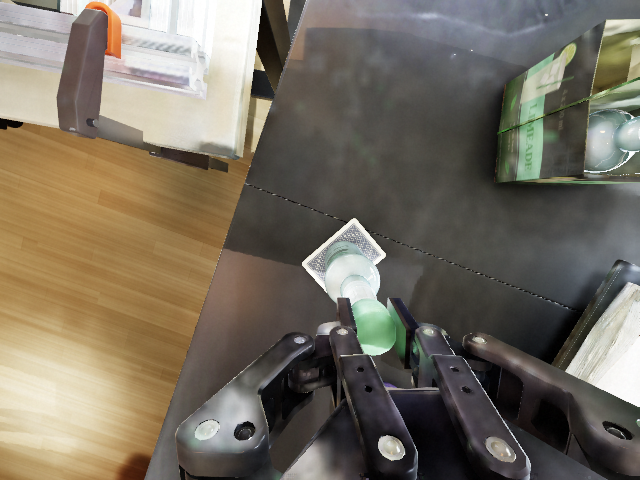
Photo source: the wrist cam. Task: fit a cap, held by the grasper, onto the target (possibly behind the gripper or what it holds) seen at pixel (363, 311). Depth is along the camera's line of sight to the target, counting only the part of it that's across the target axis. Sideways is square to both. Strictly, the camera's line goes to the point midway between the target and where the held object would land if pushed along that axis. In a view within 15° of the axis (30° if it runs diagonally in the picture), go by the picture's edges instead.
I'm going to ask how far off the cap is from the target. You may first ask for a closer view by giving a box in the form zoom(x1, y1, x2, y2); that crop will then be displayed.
zoom(320, 270, 420, 370)
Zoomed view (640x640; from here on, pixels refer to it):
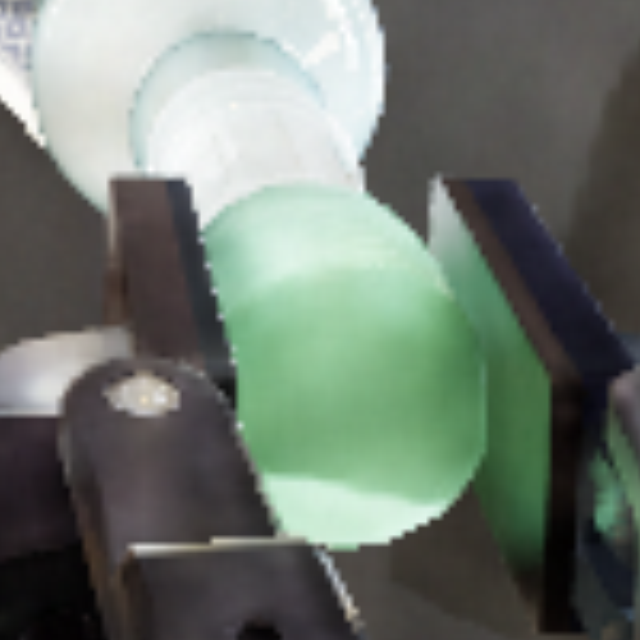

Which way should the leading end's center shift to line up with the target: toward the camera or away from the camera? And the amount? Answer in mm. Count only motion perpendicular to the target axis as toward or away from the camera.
2.0 mm away

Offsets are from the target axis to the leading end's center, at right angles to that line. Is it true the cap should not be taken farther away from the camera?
No
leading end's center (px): [301, 305]
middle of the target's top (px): [281, 264]
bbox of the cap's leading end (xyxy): [171, 179, 430, 430]
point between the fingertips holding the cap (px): [304, 274]
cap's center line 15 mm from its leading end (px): [330, 371]
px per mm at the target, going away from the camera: 9.1
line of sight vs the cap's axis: 23°
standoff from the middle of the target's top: 14.3 mm
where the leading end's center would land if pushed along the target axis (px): [277, 246]
